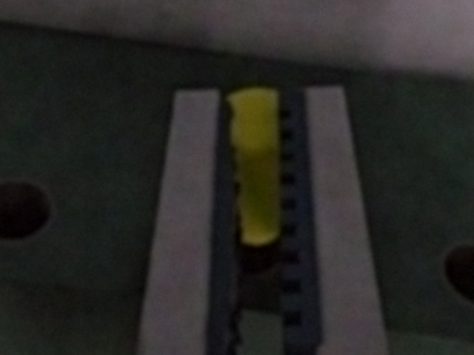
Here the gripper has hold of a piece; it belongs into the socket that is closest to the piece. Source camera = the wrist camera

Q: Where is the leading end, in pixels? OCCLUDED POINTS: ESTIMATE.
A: (255, 229)
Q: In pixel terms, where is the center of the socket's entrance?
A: (247, 242)
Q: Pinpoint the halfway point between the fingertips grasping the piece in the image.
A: (260, 150)
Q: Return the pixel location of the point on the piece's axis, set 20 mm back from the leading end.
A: (258, 138)
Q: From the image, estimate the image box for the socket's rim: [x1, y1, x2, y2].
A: [211, 213, 283, 274]
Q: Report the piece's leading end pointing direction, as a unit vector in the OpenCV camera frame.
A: [0.03, 0.73, 0.68]
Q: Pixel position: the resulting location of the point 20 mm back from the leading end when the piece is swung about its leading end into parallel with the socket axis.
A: (277, 146)
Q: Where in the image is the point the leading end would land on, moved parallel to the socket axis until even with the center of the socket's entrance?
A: (251, 242)
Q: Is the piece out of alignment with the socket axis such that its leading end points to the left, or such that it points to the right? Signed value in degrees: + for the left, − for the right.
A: -8.4
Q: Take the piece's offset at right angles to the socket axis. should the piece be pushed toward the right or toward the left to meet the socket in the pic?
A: toward the left
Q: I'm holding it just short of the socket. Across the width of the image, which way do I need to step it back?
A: To the left.
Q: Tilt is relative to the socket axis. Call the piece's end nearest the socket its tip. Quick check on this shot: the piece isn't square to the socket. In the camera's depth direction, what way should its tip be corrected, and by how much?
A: Away from the camera, 2.5°
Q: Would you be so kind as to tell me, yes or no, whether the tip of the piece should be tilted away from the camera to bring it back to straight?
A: Yes
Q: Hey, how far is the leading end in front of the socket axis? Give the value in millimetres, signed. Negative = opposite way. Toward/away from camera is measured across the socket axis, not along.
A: -0.2
